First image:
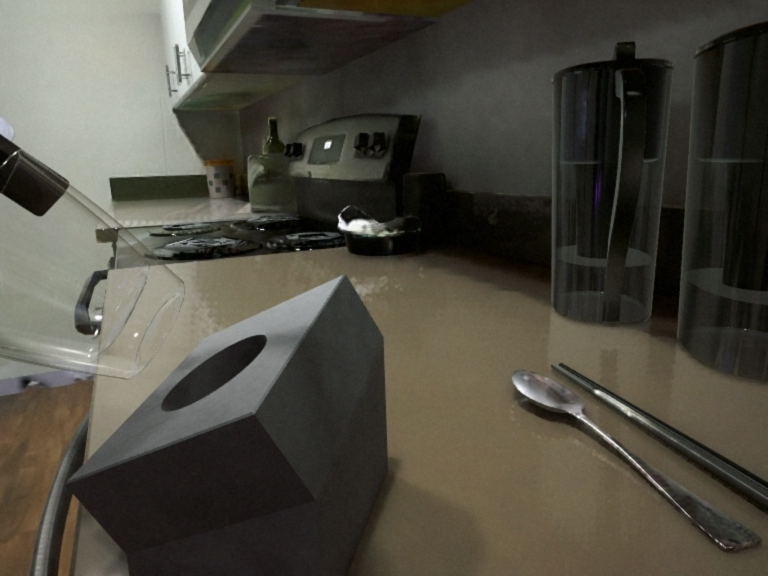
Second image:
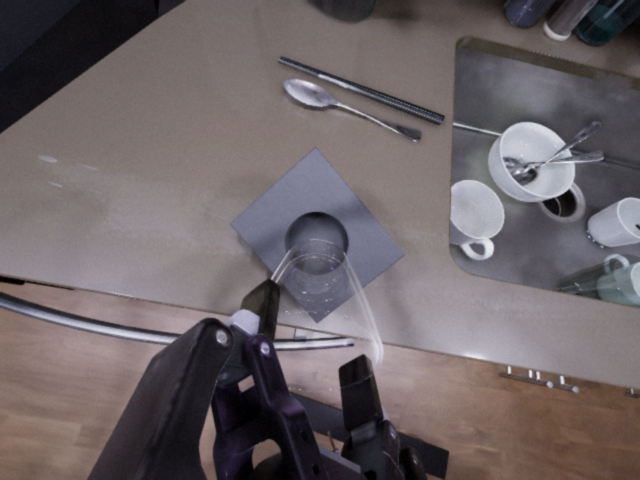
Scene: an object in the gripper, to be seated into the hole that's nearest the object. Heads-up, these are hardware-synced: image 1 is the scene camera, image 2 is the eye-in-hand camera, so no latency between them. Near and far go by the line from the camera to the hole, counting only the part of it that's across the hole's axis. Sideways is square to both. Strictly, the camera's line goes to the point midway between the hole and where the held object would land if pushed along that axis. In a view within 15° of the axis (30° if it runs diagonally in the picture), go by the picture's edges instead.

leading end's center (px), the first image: [158, 330]
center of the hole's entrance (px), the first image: [214, 370]
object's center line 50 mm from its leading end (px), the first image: [37, 272]
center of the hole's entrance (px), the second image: [316, 244]
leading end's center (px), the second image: [315, 263]
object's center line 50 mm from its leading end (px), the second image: [313, 317]
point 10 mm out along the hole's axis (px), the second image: [315, 246]
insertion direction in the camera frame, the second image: [0.07, -0.15, 0.99]
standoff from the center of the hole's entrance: 29 mm
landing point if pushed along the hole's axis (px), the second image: [318, 255]
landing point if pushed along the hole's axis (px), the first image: [198, 384]
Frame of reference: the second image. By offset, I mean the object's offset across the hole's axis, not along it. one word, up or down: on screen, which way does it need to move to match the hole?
up
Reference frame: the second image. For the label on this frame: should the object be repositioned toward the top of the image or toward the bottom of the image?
Top
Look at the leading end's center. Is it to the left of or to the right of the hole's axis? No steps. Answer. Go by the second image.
right
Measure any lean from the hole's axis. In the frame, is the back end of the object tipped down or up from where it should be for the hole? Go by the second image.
down
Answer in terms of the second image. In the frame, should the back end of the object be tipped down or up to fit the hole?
up
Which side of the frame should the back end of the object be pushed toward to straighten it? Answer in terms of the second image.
Left
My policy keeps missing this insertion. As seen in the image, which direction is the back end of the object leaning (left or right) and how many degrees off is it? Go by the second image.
Right, 3 degrees
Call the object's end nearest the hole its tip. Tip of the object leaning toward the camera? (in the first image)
No
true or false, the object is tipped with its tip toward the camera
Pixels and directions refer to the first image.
false
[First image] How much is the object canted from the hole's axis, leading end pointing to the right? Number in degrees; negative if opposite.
+27
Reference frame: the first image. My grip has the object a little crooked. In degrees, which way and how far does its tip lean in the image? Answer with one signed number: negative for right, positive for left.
-27°
